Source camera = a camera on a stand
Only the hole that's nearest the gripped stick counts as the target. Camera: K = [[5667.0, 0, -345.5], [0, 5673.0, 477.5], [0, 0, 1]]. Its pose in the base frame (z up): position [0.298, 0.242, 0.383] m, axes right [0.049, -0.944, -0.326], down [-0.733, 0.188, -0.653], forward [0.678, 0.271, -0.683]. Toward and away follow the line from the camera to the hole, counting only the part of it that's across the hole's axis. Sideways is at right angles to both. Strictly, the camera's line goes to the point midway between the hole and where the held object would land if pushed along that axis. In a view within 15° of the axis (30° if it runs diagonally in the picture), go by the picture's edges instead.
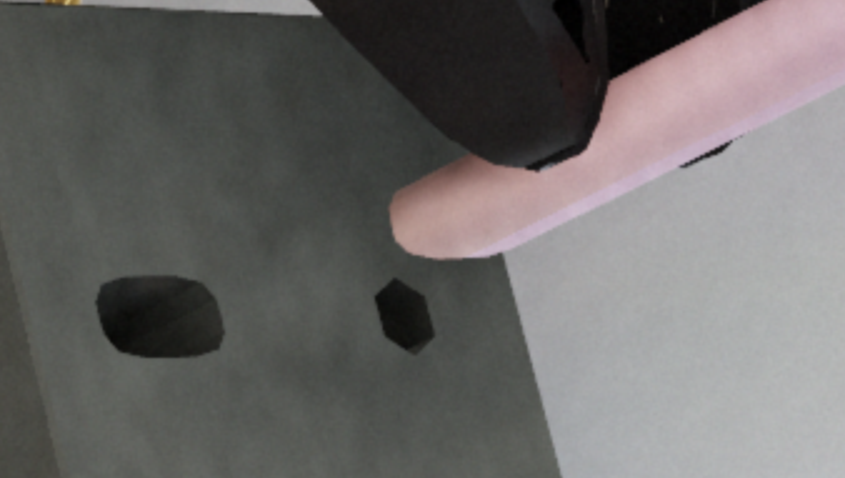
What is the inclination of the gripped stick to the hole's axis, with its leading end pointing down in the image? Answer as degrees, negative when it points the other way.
0
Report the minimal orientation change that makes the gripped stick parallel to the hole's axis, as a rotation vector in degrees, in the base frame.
[3, 1, 4]
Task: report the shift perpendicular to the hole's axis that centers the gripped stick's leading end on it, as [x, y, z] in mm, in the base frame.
[-3.2, 4.7, 6.0]
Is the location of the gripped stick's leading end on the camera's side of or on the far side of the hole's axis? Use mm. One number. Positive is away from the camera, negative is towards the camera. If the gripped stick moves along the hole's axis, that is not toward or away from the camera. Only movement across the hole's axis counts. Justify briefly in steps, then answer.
Leading end at [438, 228], hole at [160, 316]
Gap along the axis ≈ 21.5 mm
Pushed straight in, it lands at [242, 327]
Its miss has a component of 67.4 px away from the camera
Scale that way ≈ 9.0 px/mm
Offset = 67.4 / 9.0 = 7.5 mm
Answer: 7.5
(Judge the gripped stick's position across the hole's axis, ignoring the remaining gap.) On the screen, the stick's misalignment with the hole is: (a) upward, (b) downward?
(b) downward
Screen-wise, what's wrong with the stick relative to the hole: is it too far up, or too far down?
It's too far down on the screen.
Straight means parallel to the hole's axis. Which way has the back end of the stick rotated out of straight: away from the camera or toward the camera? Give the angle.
Toward the camera, 5°
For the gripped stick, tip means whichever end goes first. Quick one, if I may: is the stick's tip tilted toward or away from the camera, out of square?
Away
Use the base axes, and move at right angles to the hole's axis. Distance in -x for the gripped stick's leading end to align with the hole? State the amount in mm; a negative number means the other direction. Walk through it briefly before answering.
Move down in the image ≈ -3.5 mm, along [-0.64, -0.27, -0.72]
Move away from the camera ≈ -7.5 mm, along [0.73, -0.51, -0.46]
x: -3.5 × -0.64 + -7.5 × 0.73 = -3.2 mm
Answer: 3.2
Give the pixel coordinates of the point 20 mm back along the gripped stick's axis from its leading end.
[620, 136]
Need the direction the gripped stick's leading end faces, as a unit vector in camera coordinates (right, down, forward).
[-0.52, 0.29, 0.80]
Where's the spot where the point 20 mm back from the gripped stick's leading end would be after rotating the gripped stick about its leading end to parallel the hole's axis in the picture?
[636, 128]
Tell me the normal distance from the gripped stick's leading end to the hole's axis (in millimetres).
8.3
